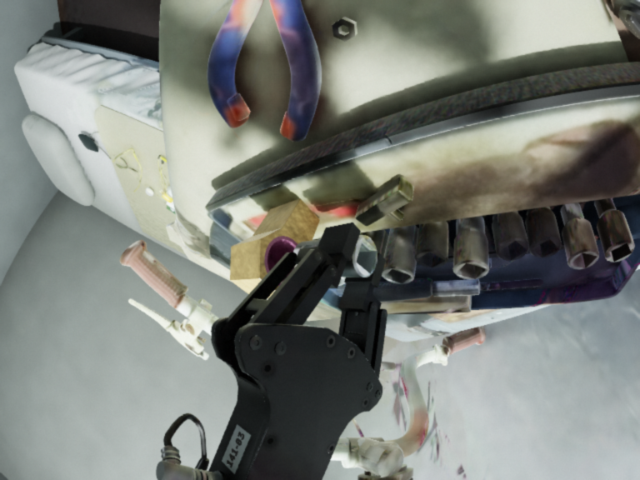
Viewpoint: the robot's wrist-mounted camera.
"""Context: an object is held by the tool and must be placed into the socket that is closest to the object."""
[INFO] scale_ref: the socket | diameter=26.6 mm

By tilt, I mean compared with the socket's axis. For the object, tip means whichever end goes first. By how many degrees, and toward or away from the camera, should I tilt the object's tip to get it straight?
4 degrees, toward the camera.

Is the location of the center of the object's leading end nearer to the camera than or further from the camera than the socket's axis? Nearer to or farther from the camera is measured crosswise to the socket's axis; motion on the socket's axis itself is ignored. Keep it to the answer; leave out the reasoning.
further

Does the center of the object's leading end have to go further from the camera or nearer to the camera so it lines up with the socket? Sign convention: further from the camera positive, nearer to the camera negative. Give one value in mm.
-9

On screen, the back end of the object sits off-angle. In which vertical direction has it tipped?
Down

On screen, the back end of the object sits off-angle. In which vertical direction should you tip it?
Up

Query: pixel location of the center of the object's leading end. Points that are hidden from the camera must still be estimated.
(305, 258)

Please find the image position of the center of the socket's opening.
(285, 261)

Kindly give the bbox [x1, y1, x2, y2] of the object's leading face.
[291, 241, 317, 275]

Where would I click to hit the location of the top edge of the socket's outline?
(282, 239)

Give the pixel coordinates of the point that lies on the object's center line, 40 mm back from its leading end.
(358, 256)

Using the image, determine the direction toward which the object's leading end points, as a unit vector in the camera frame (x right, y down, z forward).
[-0.70, 0.07, 0.71]

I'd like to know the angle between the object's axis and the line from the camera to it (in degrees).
42°

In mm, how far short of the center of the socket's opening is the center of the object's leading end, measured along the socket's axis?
7 mm

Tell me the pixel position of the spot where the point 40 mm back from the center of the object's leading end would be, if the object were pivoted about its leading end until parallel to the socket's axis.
(360, 250)

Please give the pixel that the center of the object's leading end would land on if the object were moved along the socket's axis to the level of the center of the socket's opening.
(296, 259)
